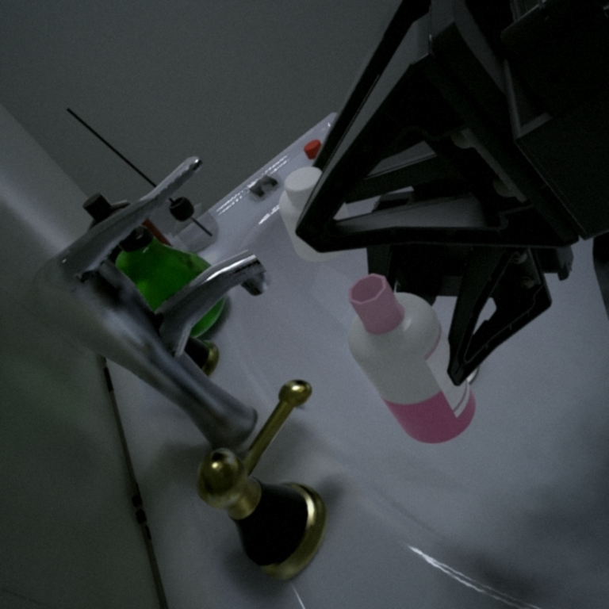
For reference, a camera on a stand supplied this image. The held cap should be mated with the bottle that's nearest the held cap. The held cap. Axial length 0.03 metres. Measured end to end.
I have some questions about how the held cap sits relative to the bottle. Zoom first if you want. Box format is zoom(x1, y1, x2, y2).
zoom(220, 100, 460, 340)
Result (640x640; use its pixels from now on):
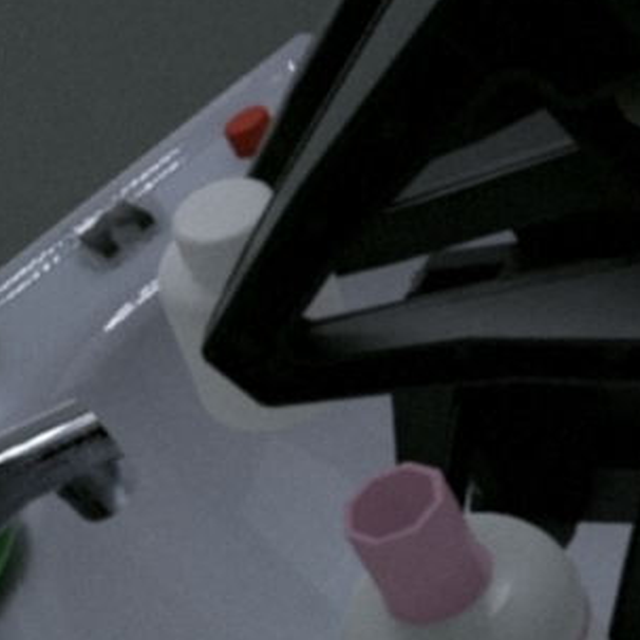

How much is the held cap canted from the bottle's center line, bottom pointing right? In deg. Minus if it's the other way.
-9

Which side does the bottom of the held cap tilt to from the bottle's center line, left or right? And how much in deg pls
Left, 9°

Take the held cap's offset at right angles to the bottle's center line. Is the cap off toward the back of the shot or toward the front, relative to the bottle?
Toward the front

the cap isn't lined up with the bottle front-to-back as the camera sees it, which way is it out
forward, toward the camera

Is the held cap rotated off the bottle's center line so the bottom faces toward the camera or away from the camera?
Away

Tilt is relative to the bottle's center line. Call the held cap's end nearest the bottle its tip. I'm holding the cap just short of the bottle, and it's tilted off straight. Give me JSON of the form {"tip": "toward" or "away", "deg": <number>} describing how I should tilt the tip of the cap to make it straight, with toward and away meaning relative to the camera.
{"tip": "toward", "deg": 10}

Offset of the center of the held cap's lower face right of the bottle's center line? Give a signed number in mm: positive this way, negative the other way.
-5.1

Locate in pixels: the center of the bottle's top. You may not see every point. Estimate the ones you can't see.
[392, 502]

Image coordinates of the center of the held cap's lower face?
[277, 372]

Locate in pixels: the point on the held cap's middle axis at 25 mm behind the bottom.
[231, 236]

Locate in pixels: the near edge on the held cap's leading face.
[302, 421]

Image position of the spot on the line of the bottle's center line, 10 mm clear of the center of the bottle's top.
[367, 459]

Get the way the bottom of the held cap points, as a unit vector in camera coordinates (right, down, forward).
[0.27, 0.62, 0.73]

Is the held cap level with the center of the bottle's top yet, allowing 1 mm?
No

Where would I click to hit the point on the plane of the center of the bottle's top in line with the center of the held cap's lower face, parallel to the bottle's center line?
[367, 522]
